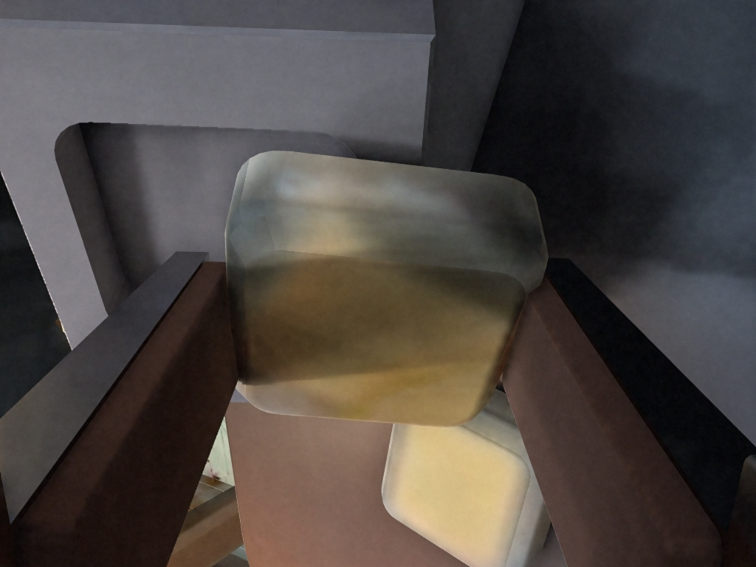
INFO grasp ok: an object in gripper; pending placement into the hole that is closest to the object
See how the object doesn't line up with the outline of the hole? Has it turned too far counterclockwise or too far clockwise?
clockwise
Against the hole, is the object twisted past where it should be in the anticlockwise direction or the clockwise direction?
clockwise
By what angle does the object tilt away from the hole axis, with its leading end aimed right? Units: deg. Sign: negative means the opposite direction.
-1
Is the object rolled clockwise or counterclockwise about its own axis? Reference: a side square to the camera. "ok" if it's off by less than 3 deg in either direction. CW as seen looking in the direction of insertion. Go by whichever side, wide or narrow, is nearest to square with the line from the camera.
Clockwise
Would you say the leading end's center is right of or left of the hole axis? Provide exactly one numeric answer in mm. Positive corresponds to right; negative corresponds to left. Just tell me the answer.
19
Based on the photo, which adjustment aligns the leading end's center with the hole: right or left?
Left
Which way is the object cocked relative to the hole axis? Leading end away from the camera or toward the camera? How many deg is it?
Toward, 3 deg
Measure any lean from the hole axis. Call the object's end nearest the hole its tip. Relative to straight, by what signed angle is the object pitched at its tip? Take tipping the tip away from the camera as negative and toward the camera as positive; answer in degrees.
+3°
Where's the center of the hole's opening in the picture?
[221, 248]
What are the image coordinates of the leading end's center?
[375, 267]
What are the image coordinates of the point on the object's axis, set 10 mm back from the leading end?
[374, 329]
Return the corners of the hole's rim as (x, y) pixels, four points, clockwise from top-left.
[42, 120], [360, 131], [357, 345], [114, 337]
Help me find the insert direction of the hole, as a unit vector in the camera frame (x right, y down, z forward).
[0.02, -0.68, 0.73]
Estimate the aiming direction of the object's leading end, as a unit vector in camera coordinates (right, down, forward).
[0.01, -0.73, 0.69]
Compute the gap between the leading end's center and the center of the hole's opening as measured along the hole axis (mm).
3 mm
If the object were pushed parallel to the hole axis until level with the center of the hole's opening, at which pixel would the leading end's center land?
[375, 251]
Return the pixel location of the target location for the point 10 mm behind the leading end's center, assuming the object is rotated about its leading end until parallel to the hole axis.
[373, 326]
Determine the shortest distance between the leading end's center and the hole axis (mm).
20 mm
